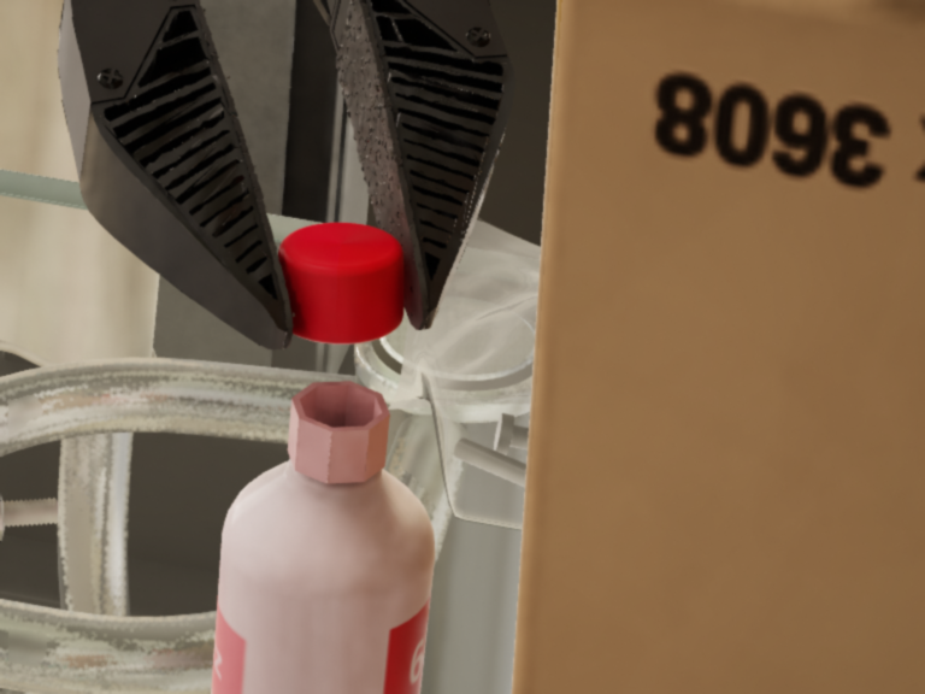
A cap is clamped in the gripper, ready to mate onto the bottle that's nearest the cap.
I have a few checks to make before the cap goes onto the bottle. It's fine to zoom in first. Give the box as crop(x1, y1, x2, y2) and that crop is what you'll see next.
crop(160, 170, 470, 480)
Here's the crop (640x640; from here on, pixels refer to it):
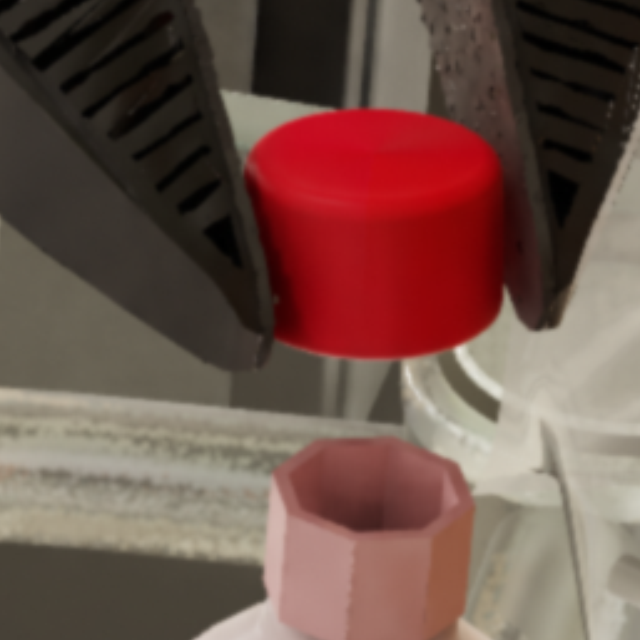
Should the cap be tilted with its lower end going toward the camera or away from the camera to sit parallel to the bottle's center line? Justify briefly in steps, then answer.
If it were straight, the cap would be seen about 60° from end-on
It's seen about 65° from end-on
Its top leans 65 - 60 = 5° away from the camera, so its lower end points toward the camera
Answer: Away
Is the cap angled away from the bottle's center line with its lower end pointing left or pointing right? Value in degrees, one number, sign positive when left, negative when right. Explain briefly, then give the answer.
Lower end at (371, 310)
10 mm back along its center line: (373, 209)
If it were straight, that would be at (378, 214)
The difference has a component of 6.1 px left
At about 11.11 px/mm, that's 6.1 / 11.11 = 0.5 mm
Its top leans asin(0.5 / 10) = 3° that way, so its lower end points right
Answer: -3
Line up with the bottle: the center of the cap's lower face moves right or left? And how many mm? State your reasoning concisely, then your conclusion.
Lower end at (371, 310), bottle at (375, 487)
Gap along the axis ≈ 17.1 mm
Pushed straight on, it lands at (358, 470)
Its miss has a component of 18.1 px left
Scale that way ≈ 10.9 px/mm
Offset = 18.1 / 10.9 = 1.7 mm
Answer: Right, 1.7 mm
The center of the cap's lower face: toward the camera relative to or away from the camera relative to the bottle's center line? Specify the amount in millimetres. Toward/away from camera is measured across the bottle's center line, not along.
Away, 2.8 mm
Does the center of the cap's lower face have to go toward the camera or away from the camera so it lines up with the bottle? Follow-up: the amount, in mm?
Toward, 2.8 mm
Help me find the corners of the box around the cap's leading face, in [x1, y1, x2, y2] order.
[239, 256, 501, 366]
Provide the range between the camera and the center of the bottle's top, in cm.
64.3 cm
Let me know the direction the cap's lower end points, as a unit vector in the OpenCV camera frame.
[-0.03, 0.90, 0.43]
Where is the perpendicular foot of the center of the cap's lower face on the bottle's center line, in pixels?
(388, 327)
